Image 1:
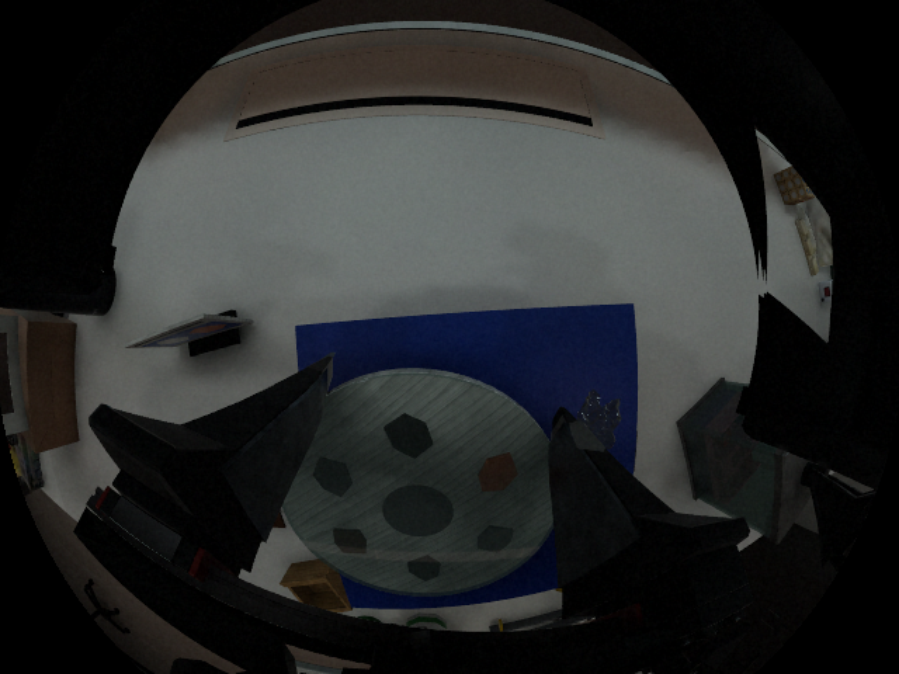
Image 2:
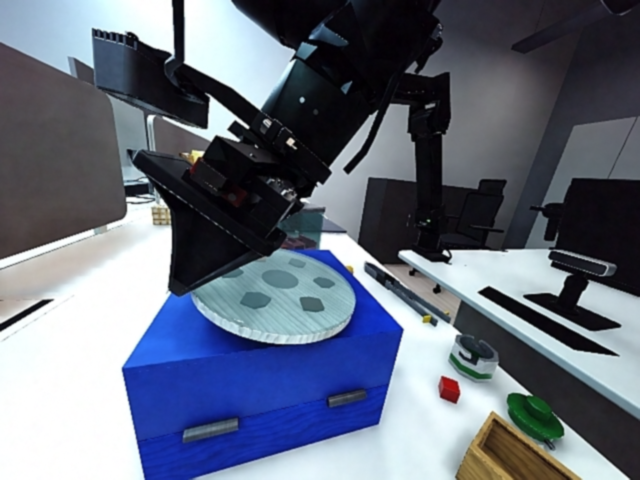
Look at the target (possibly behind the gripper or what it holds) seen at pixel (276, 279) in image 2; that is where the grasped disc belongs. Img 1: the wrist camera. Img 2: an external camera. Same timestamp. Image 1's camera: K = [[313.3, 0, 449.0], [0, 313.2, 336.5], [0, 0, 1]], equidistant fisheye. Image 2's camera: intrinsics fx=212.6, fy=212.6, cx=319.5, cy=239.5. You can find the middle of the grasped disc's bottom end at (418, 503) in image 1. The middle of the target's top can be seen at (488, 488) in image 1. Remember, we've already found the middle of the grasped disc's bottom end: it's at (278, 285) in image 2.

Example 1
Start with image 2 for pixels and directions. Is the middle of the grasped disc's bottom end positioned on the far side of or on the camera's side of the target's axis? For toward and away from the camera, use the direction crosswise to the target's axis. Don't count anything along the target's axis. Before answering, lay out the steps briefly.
Image 2: leading end at (278, 285), target at (276, 279)
Image 1: leading end at (418, 503), target at (488, 488)
Let g be the gap along the axis, d the offset away from image 2's camera, and s the offset to the right in image 2
s ≈ 2.3 mm
In image 2 it looks -4.4 mm out along the axis: 0.88 g + 0.47 d = -4.4
In image 1 it looks -30.9 mm across the axis (right is positive): 0.91 d - 0.41 s = -30.9
Solving: g = 12.6 mm, d = -32.9 mm
Answer: Camera's side
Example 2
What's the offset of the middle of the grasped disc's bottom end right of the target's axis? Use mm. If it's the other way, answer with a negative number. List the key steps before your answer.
Leading end at (278, 285), target at (276, 279)
Gap along the axis ≈ 12.4 mm
Pushed straight on, it lands at (278, 298)
Its miss has a component of 2.6 px right
Scale that way ≈ 1.13 px/mm
Offset = 2.6 / 1.13 = 2.3 mm
Answer: 2.3
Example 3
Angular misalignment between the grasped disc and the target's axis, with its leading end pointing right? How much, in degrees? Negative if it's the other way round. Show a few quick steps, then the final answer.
Leading end at (278, 285)
10 mm back along its center line: (281, 274)
If it were straight, that would be at (279, 274)
The difference has a component of 2.0 px right
At about 1.27 px/mm, that's 2.0 / 1.27 = 1.6 mm
Its back end leans asin(1.6 / 10) = 9° that way, so its leading end points left
Answer: -9
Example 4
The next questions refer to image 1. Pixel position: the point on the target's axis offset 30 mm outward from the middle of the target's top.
(501, 520)
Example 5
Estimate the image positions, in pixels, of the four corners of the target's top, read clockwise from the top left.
(294, 324), (634, 302), (617, 569), (350, 608)
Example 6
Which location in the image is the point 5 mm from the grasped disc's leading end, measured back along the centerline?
(417, 510)
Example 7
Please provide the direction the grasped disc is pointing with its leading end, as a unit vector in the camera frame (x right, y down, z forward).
[-0.04, -0.15, 0.99]
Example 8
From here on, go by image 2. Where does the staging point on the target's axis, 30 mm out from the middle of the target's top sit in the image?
(278, 250)
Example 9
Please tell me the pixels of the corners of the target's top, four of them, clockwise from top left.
(198, 249), (329, 249), (405, 329), (119, 369)
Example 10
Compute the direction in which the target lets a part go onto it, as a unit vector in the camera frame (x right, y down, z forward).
[-0.11, 0.95, 0.29]
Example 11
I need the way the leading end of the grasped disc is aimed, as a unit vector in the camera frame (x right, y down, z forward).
[-0.26, 0.93, 0.26]
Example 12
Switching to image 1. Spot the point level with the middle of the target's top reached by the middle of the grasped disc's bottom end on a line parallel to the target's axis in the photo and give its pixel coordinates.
(419, 491)
